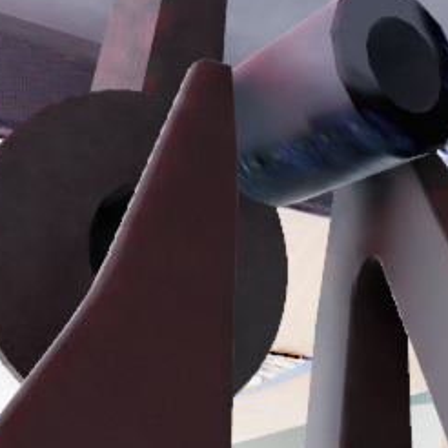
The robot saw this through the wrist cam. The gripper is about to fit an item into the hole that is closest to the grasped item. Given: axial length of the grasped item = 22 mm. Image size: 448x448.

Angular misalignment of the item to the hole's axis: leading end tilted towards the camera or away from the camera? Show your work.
If it were straight, the item would be seen about 43° from end-on
It's seen about 39° from end-on
Its tail end leans 43 - 39 = 4° towards the camera, so its leading end points away from the camera
=> Away
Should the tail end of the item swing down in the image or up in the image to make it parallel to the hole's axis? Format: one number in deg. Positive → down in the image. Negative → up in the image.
0
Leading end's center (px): (266, 136)
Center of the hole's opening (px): (154, 248)
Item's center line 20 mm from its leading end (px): (390, 68)
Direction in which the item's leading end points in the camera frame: [-0.64, 0.29, 0.72]
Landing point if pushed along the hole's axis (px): (131, 210)
